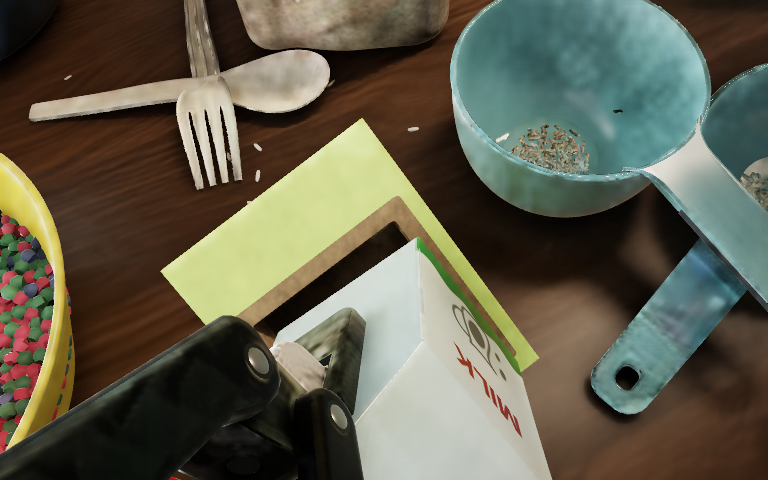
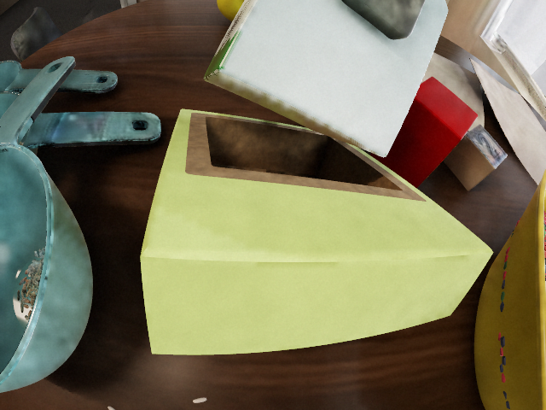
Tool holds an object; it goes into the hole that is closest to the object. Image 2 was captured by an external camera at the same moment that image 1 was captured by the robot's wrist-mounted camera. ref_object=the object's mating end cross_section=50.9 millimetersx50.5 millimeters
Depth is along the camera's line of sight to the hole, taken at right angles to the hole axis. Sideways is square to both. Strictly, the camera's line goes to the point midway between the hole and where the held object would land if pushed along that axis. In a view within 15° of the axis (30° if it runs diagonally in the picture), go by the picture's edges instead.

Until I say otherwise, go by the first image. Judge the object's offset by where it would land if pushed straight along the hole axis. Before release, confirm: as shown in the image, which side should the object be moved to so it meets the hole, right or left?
Left
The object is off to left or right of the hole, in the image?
Right
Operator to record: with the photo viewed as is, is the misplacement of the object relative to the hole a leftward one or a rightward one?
Rightward
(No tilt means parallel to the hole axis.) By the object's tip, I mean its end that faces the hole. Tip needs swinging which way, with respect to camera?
Away from the camera.
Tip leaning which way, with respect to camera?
Toward the camera.
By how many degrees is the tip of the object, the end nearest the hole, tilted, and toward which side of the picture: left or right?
12° to the right
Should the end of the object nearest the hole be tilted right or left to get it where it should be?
left
